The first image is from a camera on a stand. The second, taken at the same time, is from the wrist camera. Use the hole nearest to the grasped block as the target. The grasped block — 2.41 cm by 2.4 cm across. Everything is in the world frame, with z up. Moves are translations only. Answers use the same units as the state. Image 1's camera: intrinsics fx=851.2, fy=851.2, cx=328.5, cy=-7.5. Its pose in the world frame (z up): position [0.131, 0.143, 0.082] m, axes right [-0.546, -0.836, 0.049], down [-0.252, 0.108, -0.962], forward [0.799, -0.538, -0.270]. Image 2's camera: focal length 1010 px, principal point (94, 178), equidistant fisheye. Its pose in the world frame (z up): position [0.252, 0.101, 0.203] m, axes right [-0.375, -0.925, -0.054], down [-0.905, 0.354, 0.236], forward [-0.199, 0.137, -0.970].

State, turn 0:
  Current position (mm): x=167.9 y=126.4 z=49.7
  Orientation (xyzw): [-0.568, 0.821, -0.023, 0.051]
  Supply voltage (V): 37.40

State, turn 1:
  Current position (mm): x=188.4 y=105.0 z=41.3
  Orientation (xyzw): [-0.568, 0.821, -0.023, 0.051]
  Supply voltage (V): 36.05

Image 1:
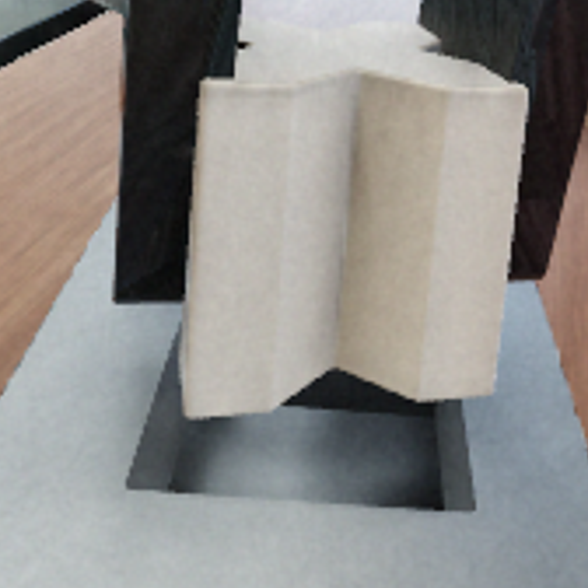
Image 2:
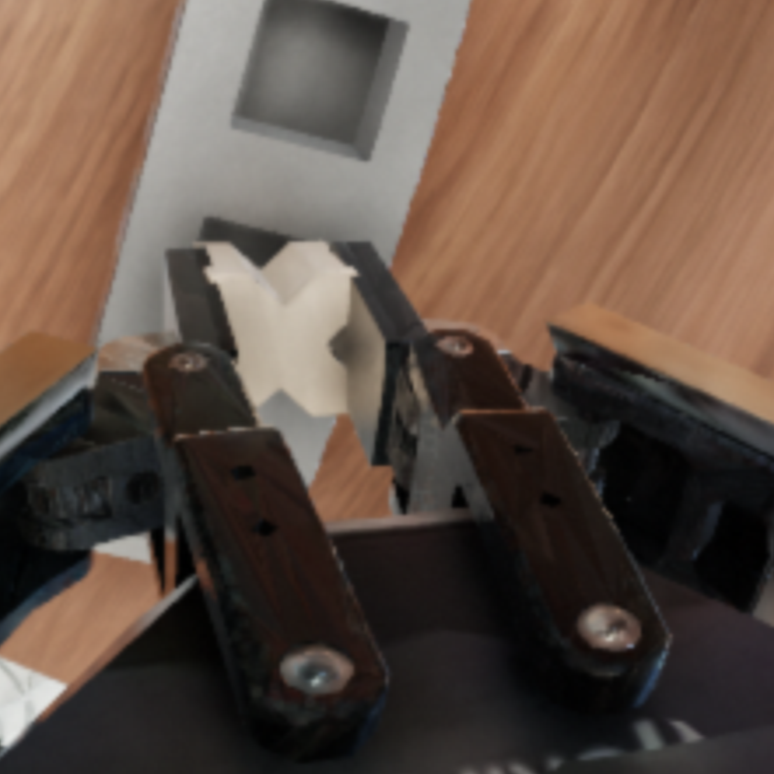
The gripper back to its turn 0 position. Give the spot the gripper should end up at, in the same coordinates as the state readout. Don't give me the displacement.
x=167.9 y=126.4 z=49.7

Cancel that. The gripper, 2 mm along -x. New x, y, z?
x=186.4 y=105.0 z=41.3

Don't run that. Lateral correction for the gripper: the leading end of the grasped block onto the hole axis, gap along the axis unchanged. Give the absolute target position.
x=188.1 y=105.3 z=41.3

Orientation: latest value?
[-0.568, 0.821, -0.023, 0.051]
